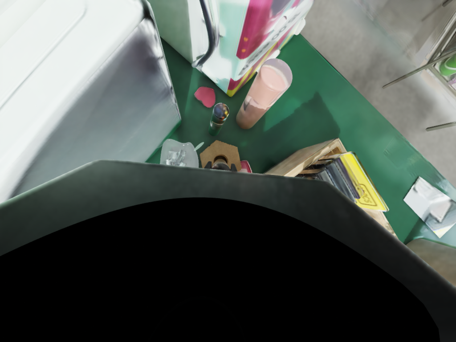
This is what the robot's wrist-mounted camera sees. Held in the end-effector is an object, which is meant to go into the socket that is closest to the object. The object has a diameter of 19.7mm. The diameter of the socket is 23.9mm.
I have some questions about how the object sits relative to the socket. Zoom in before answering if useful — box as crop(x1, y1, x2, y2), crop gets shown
crop(160, 110, 260, 210)
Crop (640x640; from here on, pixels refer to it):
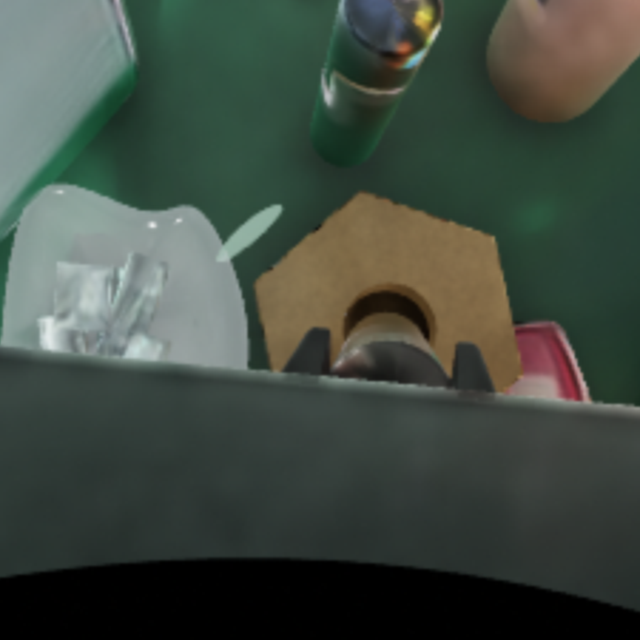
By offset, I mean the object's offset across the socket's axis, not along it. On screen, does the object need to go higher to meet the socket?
Yes
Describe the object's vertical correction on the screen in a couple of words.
Move it up
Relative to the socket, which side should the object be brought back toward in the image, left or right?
Right
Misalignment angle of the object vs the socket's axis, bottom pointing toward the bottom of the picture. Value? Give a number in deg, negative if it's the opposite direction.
-8
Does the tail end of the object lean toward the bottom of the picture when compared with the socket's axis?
Yes
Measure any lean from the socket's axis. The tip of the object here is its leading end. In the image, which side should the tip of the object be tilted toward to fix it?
Left
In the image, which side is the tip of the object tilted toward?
Right
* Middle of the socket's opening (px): [390, 329]
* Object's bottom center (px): [385, 353]
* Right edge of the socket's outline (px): [436, 330]
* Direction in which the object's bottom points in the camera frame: [-0.05, -0.12, 0.99]
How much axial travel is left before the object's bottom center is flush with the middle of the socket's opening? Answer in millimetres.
Hard to tell when looking along the axis: probably 5 to 31 mm. A look from the side would settle it.
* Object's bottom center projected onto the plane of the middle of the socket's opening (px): [382, 356]
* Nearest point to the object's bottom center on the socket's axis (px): [394, 325]
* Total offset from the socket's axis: 7.2 mm
